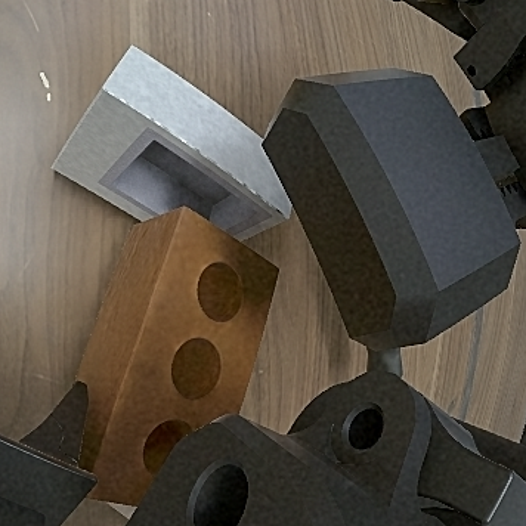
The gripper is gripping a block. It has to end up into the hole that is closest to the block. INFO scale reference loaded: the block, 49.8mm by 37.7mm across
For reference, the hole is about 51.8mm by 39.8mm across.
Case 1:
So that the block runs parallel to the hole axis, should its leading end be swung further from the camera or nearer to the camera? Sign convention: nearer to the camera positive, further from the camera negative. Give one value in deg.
-9.2
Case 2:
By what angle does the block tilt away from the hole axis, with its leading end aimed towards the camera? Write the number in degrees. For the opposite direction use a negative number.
9.2
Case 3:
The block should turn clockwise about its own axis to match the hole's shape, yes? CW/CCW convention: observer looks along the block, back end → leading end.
No
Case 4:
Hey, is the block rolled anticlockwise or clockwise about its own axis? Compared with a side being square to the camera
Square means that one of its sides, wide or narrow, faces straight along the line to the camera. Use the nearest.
Clockwise
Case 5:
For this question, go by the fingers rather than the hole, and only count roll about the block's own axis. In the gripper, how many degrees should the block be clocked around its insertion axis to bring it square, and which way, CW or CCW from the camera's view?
10.0° CCW
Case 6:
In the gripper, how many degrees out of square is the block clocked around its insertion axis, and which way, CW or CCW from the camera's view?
10.0° CW
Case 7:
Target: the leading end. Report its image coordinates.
[205, 245]
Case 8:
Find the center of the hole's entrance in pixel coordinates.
[181, 197]
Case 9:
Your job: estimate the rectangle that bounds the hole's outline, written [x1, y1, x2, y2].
[110, 139, 258, 242]
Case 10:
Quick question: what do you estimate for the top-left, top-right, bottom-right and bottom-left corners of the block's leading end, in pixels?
[130, 225], [184, 204], [280, 268], [219, 275]
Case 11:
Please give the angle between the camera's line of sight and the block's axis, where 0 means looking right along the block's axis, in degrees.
67.8°
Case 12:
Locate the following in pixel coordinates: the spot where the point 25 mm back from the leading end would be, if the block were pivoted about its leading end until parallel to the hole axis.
[187, 301]
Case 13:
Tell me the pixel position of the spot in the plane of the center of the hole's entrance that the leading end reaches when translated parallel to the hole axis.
[216, 208]
